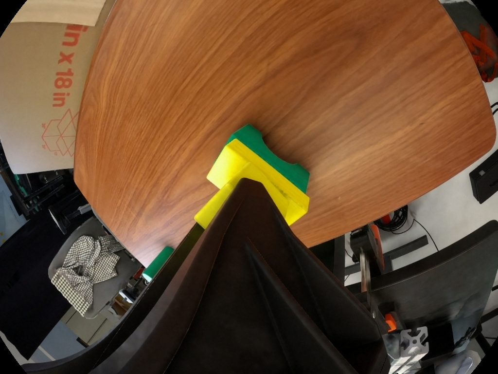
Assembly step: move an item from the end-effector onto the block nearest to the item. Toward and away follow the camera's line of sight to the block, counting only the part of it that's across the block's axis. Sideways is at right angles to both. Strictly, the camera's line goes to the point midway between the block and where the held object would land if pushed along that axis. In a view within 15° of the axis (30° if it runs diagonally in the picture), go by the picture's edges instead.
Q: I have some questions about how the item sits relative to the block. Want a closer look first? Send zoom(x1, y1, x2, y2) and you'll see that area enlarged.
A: zoom(160, 80, 360, 280)
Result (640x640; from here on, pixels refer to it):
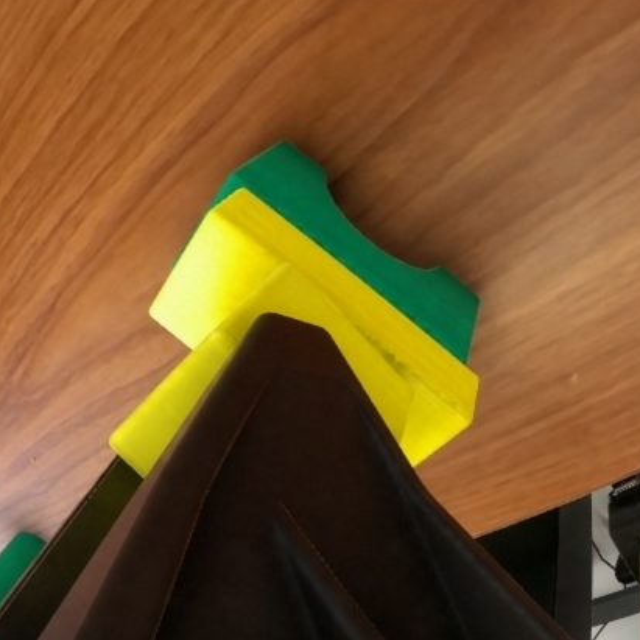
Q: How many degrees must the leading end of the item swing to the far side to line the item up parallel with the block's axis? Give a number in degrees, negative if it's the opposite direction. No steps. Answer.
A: -6
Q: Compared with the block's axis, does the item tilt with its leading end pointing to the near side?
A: No
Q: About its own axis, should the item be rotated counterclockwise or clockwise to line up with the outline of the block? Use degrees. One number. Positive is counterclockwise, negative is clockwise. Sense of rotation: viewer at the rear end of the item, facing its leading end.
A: 7
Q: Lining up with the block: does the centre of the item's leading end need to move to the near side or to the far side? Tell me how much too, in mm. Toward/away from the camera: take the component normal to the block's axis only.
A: Far side, 5 mm
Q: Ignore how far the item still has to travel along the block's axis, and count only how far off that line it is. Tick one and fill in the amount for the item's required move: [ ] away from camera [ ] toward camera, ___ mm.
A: Away from camera, 5 mm
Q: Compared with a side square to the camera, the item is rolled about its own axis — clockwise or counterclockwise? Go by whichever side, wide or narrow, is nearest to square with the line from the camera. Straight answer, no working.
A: Clockwise
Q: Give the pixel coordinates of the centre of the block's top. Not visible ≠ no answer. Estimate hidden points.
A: (301, 366)
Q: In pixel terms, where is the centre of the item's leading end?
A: (297, 374)
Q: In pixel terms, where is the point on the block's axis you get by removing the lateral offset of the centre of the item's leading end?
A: (285, 392)
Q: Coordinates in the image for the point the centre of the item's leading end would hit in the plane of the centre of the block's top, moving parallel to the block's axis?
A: (312, 349)
